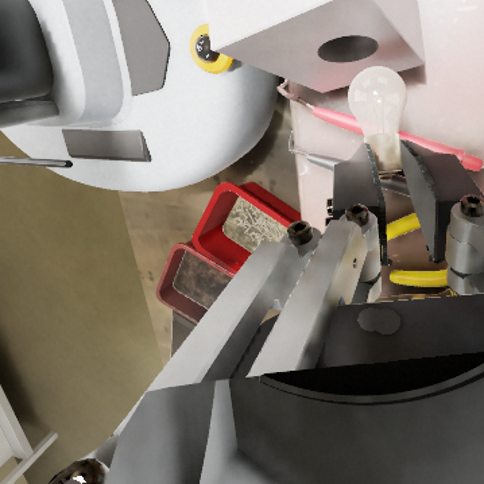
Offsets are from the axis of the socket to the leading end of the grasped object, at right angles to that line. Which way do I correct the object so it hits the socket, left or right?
left
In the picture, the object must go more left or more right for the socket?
More left
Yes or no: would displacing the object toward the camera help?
Yes
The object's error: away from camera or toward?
Away from the camera.
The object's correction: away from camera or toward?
Toward the camera.
